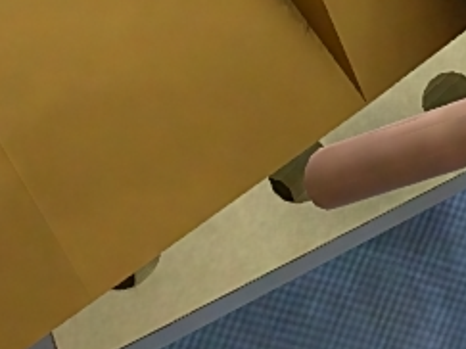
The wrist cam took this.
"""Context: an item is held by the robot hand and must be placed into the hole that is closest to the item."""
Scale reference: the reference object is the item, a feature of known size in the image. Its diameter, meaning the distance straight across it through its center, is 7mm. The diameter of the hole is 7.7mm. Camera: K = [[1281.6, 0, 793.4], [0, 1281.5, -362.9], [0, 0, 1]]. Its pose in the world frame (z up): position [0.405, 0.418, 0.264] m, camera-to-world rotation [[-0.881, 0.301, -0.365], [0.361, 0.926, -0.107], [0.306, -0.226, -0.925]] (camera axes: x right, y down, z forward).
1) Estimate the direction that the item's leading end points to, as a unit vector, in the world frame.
[0.68, 0.03, -0.73]
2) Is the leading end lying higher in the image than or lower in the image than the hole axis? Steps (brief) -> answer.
Leading end at [325, 179], hole at [301, 170]
Gap along the axis ≈ 9.9 mm
Pushed straight in, it lands at [306, 197]
Its miss has a component of 26.4 px toward the bottom of the picture
Scale that way ≈ 8.88 px/mm
Offset = 26.4 / 8.88 = 3.0 mm
Answer: lower
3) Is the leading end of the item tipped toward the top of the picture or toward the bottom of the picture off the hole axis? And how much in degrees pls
down, 4 deg
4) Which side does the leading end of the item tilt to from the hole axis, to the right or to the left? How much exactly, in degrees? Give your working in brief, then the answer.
Leading end at [325, 179]
10 mm back along its center line: [384, 159]
If it were straight, that would be at [347, 158]
The difference has a component of 38.6 px to the right
At about 9.07 px/mm, that's 38.6 / 9.07 = 4.3 mm
Its rear end leans asin(4.3 / 10) = 25° that way, so its leading end points to the left
Answer: left, 25 deg
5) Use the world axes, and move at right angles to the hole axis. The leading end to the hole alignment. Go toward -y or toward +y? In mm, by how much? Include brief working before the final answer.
Move to the right ≈ -1.2 mm, along [-0.82, 0.55, -0.17]
Move toward the bottom of the picture ≈ -3.0 mm, along [0.46, 0.81, 0.37]
y: -1.2 × 0.55 + -3.0 × 0.81 = -3.1 mm
Answer: -y, 3.1 mm
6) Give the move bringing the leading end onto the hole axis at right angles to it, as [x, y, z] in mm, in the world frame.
[-0.4, -3.1, -0.9]
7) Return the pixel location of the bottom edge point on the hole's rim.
[294, 203]
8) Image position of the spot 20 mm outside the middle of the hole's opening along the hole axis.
[342, 129]
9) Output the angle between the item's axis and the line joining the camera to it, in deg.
39 deg
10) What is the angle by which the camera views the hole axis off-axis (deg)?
16 deg
